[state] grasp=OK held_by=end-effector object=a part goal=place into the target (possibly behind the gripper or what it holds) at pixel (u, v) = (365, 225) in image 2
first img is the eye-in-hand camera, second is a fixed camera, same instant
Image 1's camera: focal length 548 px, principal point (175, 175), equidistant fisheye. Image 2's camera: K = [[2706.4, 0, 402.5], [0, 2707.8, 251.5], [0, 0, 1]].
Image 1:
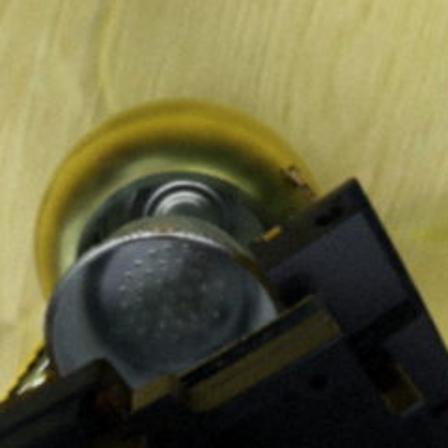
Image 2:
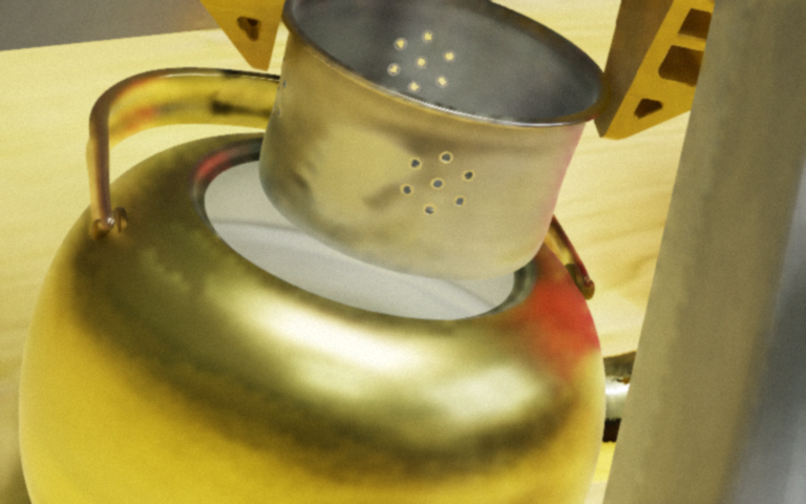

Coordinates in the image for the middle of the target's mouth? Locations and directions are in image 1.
(180, 278)
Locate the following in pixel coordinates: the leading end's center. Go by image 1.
(170, 297)
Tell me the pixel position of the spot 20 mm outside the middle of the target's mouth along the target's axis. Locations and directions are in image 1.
(178, 297)
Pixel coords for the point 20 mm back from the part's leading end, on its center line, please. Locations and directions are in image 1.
(168, 318)
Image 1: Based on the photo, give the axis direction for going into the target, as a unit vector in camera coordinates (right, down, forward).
[0.04, -0.14, 0.99]
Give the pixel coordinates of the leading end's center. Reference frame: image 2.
(396, 216)
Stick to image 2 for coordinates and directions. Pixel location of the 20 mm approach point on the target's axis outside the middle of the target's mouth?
(389, 145)
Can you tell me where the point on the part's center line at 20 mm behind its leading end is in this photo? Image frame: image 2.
(419, 137)
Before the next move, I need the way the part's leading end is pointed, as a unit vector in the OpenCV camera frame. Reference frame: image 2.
[-0.26, 0.86, 0.43]
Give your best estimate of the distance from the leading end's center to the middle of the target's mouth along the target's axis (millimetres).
1.7
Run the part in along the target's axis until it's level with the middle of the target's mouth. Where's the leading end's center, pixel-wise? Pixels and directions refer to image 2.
(394, 223)
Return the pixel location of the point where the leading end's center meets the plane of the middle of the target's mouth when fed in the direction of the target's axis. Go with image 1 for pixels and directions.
(171, 295)
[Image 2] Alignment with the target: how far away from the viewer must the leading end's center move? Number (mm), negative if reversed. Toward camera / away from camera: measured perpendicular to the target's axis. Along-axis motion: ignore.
-5.0
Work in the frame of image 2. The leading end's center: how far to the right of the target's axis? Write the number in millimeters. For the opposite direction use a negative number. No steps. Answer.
5.9
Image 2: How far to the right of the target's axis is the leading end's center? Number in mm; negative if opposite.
5.9
